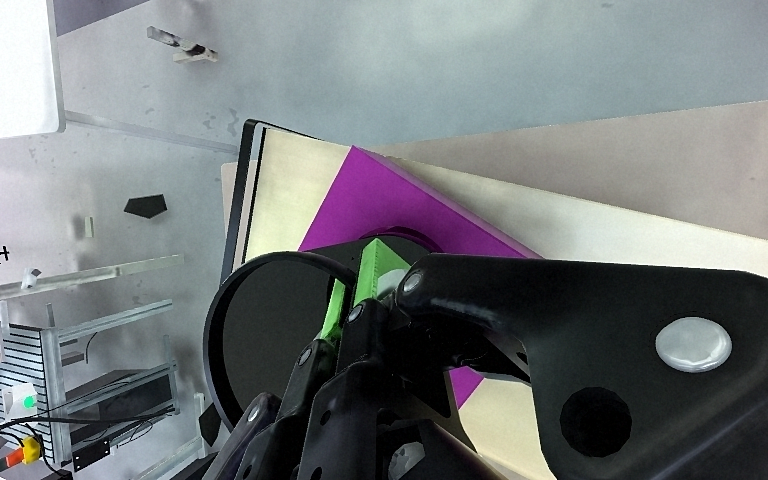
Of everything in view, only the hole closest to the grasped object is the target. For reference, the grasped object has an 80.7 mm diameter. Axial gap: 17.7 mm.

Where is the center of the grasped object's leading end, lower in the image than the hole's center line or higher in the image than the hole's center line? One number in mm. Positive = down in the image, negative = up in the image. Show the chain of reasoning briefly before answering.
Leading end at (393, 301), hole at (394, 290)
Gap along the axis ≈ 17.7 mm
Pushed straight in, it lands at (403, 294)
Its miss has a component of 3.2 px down in the image
Scale that way ≈ 1.56 px/mm
Offset = 3.2 / 1.56 = 2.1 mm
=> 2.1
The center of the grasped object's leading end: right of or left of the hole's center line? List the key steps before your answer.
Leading end at (393, 301), hole at (394, 290)
Gap along the axis ≈ 17.7 mm
Pushed straight in, it lands at (403, 294)
Its miss has a component of 9.2 px right
Scale that way ≈ 1.5 px/mm
Offset = 9.2 / 1.5 = 6.1 mm
=> Right
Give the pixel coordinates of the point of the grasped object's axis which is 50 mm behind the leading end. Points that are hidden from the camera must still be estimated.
(354, 327)
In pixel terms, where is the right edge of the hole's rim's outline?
(459, 296)
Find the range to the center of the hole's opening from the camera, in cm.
23.0 cm
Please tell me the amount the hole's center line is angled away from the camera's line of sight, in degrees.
24°
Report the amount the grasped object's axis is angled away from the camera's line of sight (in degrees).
25°
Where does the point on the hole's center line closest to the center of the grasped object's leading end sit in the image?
(383, 296)
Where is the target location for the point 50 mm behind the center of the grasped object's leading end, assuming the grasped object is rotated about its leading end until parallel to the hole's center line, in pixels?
(353, 327)
